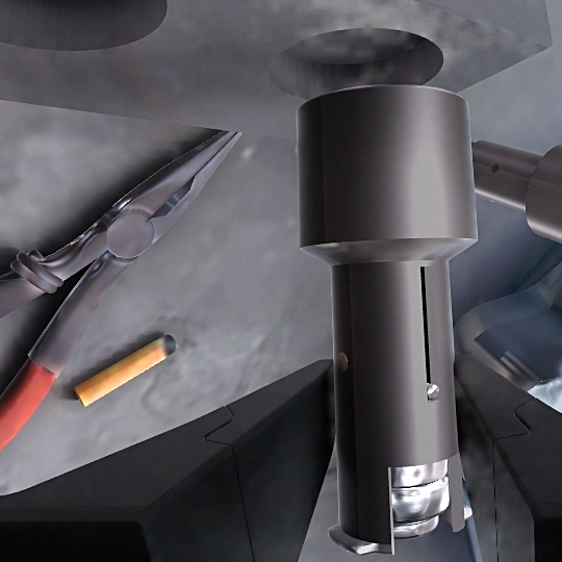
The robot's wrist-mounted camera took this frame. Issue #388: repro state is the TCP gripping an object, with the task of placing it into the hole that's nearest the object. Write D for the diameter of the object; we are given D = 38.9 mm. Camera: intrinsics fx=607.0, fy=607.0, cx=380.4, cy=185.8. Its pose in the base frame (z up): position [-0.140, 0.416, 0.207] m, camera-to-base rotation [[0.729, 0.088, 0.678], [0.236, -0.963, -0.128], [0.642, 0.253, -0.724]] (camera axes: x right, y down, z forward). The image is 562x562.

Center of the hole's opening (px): (356, 70)
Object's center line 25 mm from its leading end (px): (387, 220)
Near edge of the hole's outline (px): (350, 28)
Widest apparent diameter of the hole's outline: 176 px
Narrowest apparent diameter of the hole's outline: 74 px
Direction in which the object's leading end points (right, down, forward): [-0.05, -0.99, 0.16]
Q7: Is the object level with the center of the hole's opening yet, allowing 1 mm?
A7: No
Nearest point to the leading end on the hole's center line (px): (360, 113)
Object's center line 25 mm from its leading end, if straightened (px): (392, 218)
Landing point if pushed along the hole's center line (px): (378, 68)
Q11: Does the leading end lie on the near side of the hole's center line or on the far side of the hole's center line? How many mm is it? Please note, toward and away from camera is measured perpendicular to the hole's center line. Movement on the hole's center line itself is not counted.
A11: Far side, 0.1 mm
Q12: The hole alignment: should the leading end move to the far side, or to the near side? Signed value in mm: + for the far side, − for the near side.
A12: -0.1
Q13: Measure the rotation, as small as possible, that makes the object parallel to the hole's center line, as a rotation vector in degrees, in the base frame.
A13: [-5, 0, -1]
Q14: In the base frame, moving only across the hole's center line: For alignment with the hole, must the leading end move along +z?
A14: No
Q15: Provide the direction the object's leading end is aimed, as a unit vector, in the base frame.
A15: [-0.02, 0.92, -0.39]
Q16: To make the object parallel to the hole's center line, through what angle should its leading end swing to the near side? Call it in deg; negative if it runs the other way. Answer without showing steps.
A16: -4
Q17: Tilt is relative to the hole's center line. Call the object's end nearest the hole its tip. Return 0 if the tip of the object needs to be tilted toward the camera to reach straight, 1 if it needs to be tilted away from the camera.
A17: 1
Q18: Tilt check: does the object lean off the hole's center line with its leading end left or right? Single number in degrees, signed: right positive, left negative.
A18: +3
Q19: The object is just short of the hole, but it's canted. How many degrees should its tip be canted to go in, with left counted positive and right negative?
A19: +3°
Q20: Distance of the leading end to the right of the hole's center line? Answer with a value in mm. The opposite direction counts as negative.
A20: +5.0
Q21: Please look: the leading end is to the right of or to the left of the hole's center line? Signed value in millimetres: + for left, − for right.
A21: -5.0
